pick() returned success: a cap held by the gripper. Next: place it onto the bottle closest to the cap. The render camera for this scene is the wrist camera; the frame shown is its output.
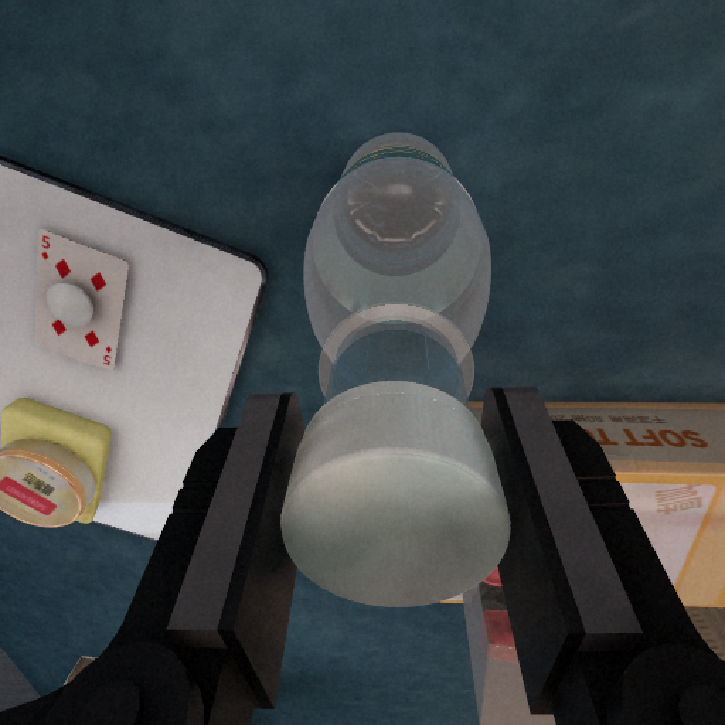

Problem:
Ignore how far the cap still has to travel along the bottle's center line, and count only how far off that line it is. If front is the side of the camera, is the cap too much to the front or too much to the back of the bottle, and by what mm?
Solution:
Too much to the back, 2.9 mm.

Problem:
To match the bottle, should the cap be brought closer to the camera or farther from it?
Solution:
Closer
